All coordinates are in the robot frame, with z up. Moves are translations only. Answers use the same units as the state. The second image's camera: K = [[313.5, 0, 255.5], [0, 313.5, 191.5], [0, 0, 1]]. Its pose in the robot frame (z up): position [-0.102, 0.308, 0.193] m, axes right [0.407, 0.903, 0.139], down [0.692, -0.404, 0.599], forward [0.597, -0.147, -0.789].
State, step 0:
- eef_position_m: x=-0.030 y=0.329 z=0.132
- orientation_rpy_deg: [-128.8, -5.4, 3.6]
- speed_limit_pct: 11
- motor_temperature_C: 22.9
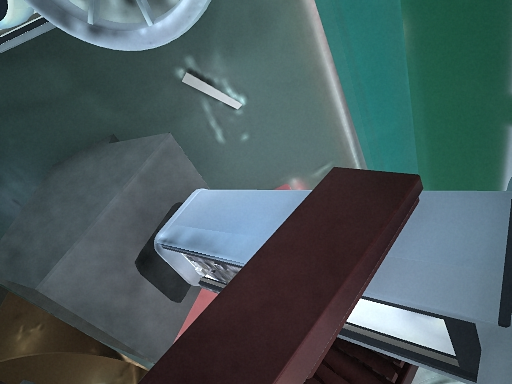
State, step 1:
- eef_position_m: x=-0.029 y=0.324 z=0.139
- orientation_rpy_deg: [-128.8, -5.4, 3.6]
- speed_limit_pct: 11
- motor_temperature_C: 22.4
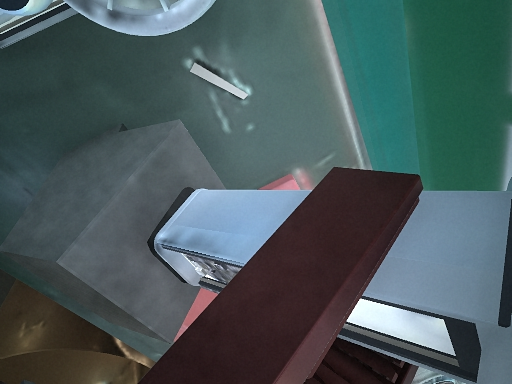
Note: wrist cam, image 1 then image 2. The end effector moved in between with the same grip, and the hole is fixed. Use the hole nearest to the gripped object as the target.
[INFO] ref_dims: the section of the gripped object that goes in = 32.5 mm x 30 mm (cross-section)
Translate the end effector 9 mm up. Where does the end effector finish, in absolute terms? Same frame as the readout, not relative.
x=-0.029 y=0.324 z=0.148
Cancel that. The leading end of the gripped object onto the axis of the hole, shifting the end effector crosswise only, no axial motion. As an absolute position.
x=-0.029 y=0.324 z=0.139
